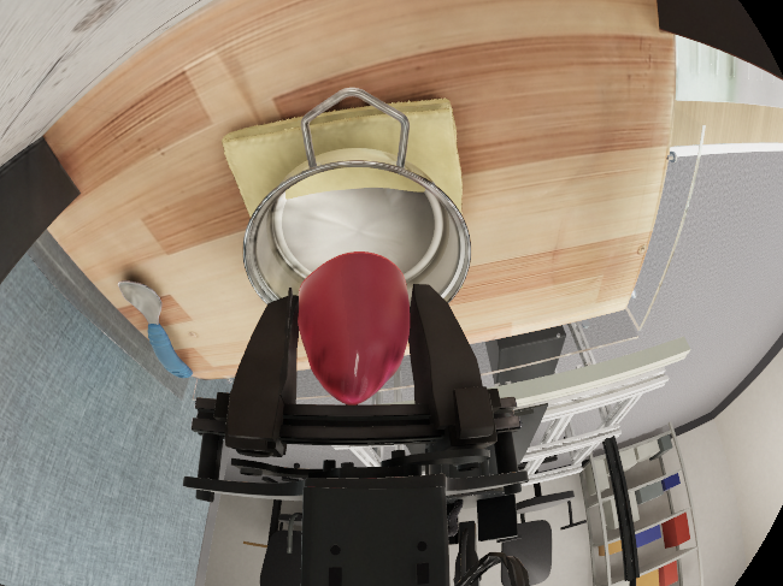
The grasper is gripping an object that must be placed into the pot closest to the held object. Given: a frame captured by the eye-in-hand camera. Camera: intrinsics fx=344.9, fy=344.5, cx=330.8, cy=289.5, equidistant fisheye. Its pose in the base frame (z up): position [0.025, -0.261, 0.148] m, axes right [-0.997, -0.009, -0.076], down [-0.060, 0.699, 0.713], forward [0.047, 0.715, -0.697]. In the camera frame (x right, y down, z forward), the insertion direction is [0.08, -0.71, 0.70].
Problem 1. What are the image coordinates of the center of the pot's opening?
(355, 269)

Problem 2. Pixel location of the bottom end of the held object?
(354, 291)

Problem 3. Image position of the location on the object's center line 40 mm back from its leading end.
(357, 393)

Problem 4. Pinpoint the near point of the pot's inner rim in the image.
(358, 163)

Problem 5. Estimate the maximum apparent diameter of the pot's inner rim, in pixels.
221 px

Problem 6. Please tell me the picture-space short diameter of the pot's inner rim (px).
171 px

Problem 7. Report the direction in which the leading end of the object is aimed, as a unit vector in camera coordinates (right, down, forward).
[0.01, -0.80, 0.60]

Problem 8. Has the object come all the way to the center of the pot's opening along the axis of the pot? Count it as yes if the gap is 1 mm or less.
No

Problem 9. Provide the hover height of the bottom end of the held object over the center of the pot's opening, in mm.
21 mm

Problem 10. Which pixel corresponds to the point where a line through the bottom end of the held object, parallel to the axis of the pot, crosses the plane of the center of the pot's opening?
(355, 255)

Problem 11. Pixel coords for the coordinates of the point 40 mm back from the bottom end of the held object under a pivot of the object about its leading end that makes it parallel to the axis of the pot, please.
(350, 386)

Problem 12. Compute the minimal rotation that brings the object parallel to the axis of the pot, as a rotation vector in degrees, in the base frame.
[7, 4, 0]

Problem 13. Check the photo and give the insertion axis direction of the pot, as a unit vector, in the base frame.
[0.00, 0.00, -1.00]

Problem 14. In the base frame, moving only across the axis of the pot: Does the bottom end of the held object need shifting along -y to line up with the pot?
No

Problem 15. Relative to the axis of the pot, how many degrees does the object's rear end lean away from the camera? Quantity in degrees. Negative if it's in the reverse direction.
7.4

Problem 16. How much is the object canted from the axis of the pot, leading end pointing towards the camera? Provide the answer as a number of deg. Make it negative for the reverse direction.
7.4

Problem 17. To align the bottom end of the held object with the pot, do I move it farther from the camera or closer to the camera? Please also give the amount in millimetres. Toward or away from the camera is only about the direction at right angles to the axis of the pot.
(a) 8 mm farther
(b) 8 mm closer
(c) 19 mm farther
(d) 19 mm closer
a

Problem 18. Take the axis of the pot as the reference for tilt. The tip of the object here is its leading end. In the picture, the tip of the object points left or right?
left
